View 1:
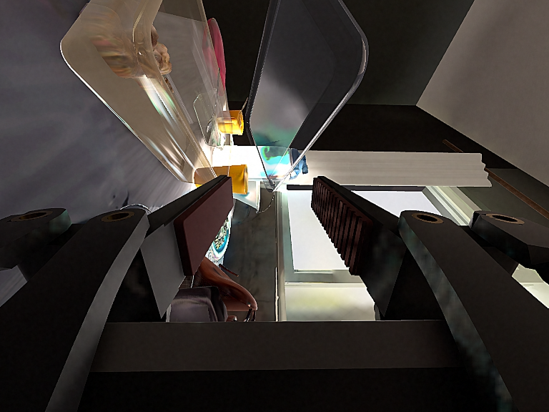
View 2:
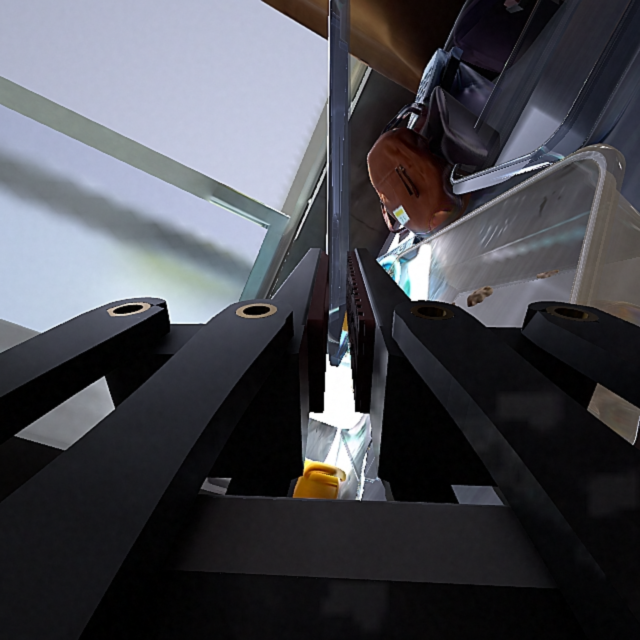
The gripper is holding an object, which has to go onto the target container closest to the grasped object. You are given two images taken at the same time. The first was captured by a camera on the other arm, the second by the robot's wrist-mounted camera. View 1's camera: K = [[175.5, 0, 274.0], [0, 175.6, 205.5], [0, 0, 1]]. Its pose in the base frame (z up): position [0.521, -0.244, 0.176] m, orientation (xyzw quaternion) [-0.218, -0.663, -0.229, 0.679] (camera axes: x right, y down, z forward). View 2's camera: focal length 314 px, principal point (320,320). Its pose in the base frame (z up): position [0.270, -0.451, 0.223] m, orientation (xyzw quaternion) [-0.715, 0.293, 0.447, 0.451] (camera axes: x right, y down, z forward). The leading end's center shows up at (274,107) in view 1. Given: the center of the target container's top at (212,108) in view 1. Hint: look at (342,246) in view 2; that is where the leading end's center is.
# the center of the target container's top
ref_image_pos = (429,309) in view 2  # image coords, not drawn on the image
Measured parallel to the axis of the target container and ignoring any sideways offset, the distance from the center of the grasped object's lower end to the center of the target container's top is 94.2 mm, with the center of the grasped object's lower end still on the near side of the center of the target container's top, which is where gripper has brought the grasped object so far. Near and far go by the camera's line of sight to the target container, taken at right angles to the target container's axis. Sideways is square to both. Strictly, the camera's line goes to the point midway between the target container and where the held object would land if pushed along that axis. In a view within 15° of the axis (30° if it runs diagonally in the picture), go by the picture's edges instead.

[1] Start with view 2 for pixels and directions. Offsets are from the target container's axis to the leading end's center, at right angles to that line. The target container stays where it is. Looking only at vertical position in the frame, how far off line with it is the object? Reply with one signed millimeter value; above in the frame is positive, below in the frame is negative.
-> +16.5 mm

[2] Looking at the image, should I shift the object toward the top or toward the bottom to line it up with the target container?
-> Shift it toward the bottom of the image.

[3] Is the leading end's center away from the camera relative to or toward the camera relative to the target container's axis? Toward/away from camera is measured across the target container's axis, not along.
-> Toward

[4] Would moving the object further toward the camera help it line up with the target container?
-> No

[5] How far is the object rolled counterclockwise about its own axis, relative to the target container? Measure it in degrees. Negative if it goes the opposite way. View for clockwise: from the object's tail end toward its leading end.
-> 3

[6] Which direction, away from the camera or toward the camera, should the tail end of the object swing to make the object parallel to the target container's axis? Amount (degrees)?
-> Toward, 9 deg
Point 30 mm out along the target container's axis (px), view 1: (232,108)
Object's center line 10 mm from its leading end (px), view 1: (280,107)
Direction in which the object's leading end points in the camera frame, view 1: [-0.89, 0.20, -0.41]
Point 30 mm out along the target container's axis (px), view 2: (399,296)
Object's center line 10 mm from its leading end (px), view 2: (330,246)
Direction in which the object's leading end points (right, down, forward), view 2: [1.00, 0.01, -0.05]
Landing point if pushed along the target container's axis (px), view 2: (443,294)
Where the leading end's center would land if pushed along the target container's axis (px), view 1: (208,105)
